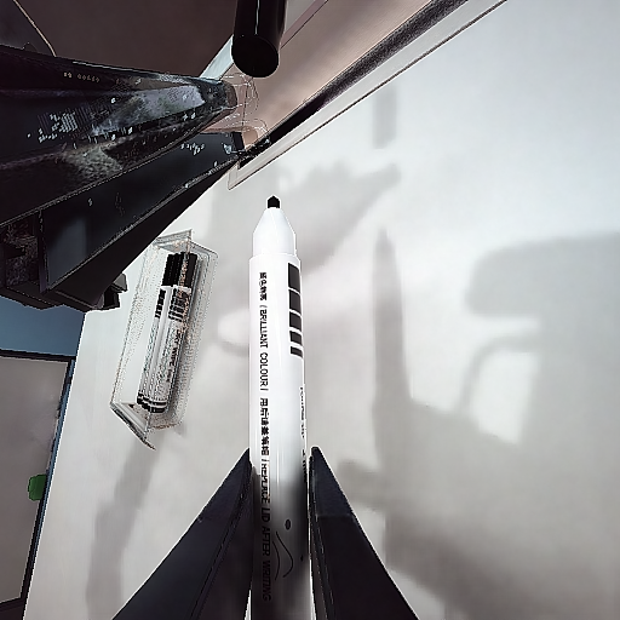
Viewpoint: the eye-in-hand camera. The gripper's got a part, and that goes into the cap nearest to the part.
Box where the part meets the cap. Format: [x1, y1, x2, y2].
[100, 0, 420, 320]
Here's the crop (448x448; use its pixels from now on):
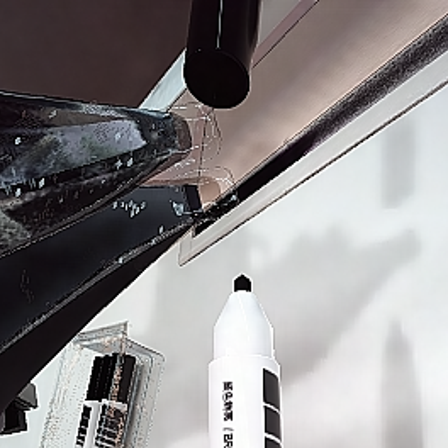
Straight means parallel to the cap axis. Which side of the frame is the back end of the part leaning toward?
Right
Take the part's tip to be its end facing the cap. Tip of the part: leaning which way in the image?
Left
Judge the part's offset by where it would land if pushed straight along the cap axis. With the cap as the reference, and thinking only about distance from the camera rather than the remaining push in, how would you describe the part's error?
Further from the camera than the target
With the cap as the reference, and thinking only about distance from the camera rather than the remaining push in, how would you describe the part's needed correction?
Closer to the camera
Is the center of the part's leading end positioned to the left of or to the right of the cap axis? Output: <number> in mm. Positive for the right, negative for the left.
9.8
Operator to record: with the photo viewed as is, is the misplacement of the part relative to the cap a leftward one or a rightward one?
Rightward
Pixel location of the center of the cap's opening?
(216, 80)
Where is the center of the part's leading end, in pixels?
(242, 274)
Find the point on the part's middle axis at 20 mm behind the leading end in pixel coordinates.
(243, 354)
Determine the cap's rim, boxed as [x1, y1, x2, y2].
[186, 51, 246, 106]
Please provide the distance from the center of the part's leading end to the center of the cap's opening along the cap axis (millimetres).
41.2 mm
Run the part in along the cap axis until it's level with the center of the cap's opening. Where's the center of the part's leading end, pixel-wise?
(254, 128)
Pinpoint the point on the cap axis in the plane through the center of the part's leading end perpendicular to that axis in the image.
(200, 239)
